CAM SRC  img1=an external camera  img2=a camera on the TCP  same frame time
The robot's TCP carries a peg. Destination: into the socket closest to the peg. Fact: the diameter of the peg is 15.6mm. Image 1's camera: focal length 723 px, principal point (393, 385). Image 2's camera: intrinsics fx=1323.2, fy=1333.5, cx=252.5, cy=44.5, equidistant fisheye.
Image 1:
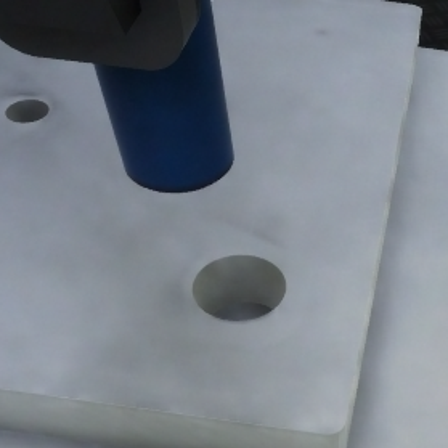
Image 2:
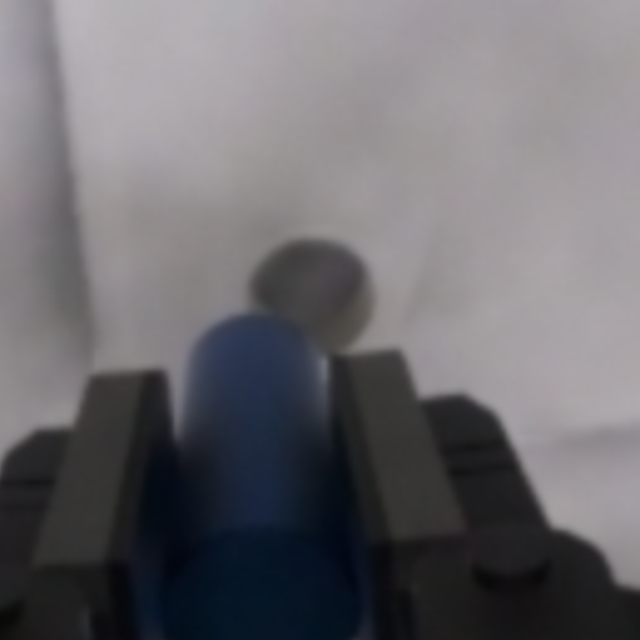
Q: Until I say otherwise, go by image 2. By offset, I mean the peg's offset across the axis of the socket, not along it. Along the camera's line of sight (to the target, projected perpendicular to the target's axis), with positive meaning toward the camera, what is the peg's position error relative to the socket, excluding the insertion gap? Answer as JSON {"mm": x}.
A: {"mm": 4}

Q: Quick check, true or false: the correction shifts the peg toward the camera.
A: False

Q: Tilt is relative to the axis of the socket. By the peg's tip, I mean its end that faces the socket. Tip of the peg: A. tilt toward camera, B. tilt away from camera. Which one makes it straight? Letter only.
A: A

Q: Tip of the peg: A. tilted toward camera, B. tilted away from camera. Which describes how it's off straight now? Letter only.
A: B
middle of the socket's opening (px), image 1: (239, 286)
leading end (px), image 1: (180, 161)
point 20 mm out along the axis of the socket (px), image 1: (229, 200)
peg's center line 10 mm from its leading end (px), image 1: (166, 98)
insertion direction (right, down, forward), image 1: [-0.08, 0.60, 0.79]
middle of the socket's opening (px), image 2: (311, 300)
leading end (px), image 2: (254, 378)
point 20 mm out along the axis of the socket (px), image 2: (321, 358)
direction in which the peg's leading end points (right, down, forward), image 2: [-0.01, -0.14, 0.99]
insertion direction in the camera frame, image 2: [-0.02, -0.17, 0.99]
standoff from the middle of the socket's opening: 33 mm
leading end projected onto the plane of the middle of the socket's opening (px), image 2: (249, 278)
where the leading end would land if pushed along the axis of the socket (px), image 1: (207, 314)
